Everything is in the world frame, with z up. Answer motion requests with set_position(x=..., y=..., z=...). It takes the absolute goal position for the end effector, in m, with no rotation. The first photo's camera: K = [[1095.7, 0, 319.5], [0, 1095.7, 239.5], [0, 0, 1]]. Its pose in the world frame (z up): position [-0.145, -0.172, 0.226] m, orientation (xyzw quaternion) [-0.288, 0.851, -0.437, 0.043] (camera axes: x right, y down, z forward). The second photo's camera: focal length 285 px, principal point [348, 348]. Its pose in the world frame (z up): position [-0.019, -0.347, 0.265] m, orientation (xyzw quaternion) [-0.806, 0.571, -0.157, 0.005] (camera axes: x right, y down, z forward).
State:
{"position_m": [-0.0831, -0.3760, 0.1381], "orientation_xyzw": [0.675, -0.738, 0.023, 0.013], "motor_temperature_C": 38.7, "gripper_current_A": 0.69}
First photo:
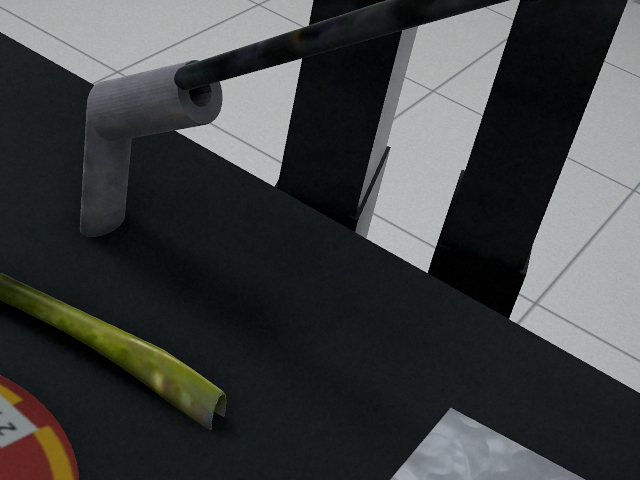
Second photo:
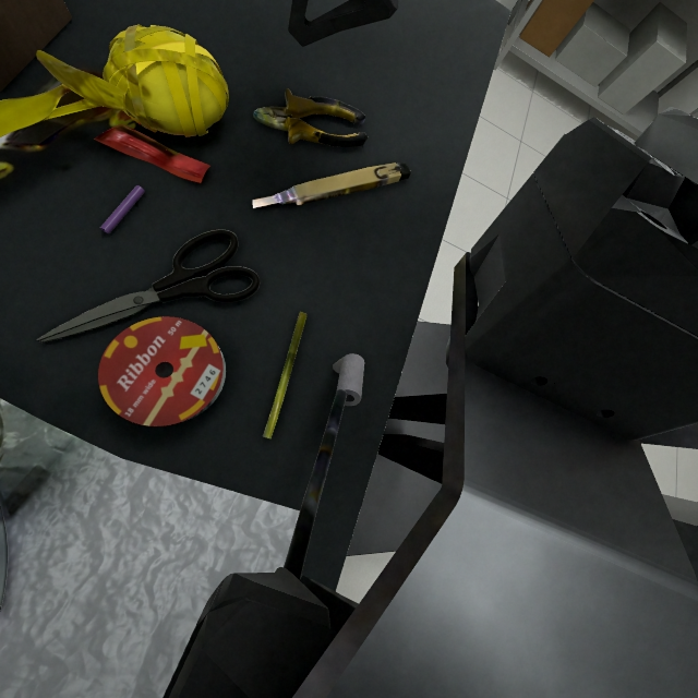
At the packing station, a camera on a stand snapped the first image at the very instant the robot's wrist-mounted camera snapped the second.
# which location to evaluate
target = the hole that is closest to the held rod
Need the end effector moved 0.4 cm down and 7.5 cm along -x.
set_position(x=-0.1581, y=-0.3760, z=0.1341)
